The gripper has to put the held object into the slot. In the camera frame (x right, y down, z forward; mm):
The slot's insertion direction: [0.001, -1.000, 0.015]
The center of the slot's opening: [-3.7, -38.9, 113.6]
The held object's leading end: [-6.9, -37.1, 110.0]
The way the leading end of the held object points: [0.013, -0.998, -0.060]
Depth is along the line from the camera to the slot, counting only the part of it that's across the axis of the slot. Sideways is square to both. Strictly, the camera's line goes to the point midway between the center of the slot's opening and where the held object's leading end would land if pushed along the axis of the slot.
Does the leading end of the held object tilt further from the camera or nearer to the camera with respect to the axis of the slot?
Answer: nearer

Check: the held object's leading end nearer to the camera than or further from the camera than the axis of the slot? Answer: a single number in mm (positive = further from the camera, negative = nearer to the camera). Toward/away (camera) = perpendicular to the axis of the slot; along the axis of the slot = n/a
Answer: -3.4

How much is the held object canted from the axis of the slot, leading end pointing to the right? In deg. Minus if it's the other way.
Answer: 0

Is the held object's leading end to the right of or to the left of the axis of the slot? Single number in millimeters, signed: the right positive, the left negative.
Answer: -3.4
